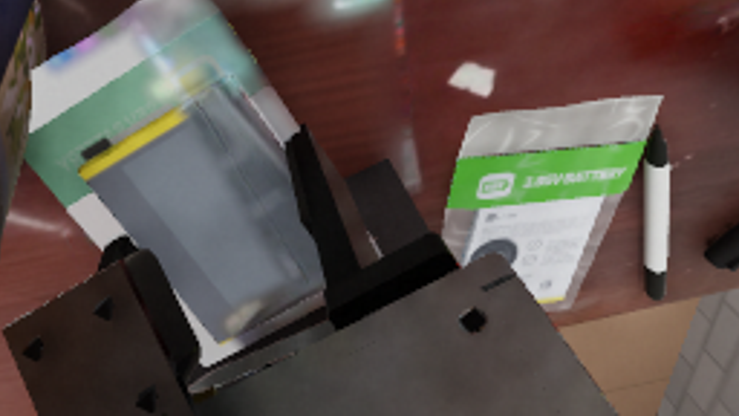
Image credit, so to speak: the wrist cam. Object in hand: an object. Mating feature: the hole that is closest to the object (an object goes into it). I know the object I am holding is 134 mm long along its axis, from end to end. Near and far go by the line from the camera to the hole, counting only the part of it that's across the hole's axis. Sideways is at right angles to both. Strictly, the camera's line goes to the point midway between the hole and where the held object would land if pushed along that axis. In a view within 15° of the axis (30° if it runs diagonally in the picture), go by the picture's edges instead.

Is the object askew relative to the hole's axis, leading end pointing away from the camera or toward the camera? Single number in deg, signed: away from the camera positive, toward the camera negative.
-15

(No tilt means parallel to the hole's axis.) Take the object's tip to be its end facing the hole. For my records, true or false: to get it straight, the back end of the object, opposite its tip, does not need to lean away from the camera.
True

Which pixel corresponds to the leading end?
(297, 320)

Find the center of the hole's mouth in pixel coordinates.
(287, 346)

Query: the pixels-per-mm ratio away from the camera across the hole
2.5

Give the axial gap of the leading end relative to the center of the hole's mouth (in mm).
6

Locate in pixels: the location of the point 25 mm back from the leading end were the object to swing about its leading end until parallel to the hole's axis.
(269, 284)

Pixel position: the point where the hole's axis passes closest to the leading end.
(280, 338)
